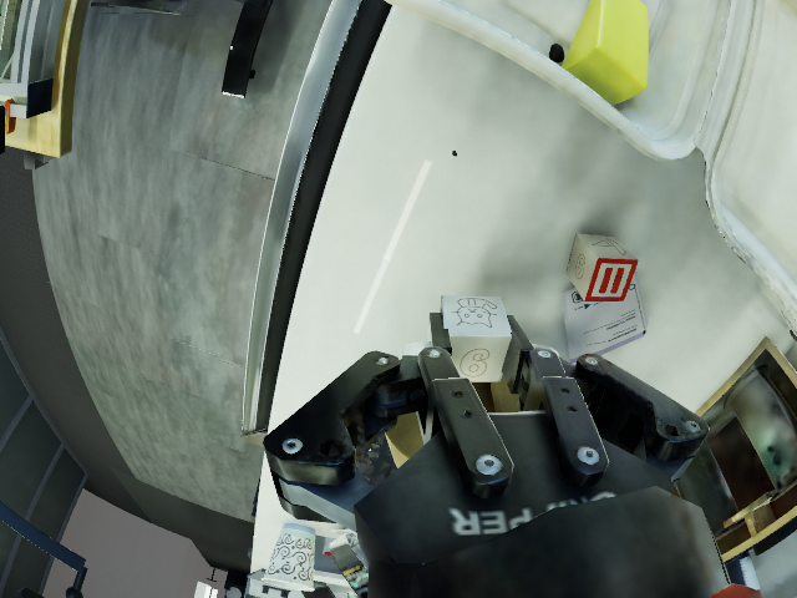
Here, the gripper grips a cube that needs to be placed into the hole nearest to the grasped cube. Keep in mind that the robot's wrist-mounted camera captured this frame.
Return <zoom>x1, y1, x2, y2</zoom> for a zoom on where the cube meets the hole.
<zoom>380, 280, 560, 460</zoom>
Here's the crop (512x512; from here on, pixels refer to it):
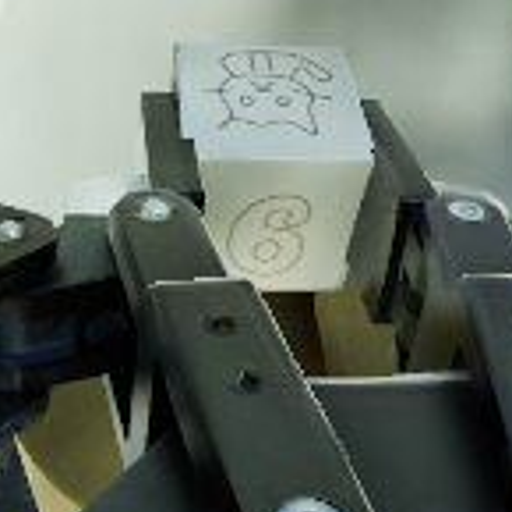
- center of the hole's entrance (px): (246, 327)
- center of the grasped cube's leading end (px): (248, 228)
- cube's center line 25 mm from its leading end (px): (266, 119)
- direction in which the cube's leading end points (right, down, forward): [0.00, 0.82, 0.58]
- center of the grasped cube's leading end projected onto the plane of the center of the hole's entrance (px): (249, 312)
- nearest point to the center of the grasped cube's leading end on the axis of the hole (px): (245, 243)
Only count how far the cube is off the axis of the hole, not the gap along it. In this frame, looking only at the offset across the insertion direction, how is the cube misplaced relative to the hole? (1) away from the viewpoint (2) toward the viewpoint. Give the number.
1
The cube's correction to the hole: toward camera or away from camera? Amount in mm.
Toward camera, 3.6 mm.
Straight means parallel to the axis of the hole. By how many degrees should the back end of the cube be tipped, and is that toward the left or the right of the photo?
8°, toward the left.
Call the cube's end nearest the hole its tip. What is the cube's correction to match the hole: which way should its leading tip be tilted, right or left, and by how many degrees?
Right, 8 degrees
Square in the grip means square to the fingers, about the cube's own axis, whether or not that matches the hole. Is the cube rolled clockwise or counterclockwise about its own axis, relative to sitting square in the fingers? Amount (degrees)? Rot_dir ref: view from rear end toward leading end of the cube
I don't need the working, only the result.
clockwise, 1°
